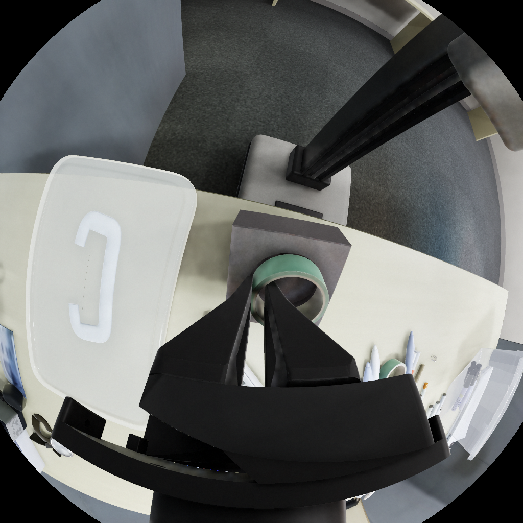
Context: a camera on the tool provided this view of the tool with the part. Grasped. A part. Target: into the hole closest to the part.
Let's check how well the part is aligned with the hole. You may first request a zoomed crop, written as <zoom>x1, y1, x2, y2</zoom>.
<zoom>210, 210, 350, 350</zoom>
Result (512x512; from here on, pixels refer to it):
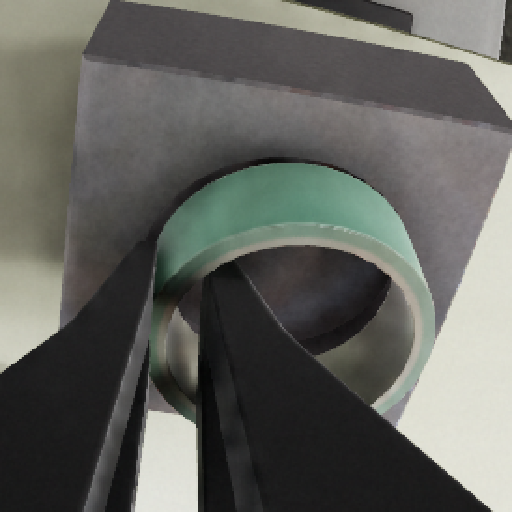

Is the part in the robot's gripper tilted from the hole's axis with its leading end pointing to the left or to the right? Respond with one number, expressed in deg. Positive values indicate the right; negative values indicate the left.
-1

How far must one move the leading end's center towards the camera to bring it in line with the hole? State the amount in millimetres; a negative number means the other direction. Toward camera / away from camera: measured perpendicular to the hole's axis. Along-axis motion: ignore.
-2

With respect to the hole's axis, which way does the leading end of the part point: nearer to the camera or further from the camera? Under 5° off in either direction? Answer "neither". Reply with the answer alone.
neither

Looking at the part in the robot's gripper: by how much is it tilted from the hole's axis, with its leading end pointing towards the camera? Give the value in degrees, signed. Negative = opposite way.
1

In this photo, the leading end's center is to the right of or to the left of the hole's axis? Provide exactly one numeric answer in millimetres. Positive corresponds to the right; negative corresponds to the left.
1

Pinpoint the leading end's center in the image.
[282, 279]

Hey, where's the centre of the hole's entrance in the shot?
[277, 279]

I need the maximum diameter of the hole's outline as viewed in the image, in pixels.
273

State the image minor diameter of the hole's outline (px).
220

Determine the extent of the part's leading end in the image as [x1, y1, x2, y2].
[150, 162, 412, 374]

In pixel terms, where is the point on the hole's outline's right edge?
[412, 266]

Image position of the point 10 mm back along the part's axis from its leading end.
[287, 318]

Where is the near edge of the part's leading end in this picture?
[271, 162]

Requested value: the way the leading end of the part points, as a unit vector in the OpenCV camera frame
[0.02, -0.50, 0.87]

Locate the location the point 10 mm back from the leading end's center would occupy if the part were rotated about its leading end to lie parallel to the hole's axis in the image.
[285, 318]

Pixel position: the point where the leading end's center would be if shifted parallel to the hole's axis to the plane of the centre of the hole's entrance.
[281, 267]
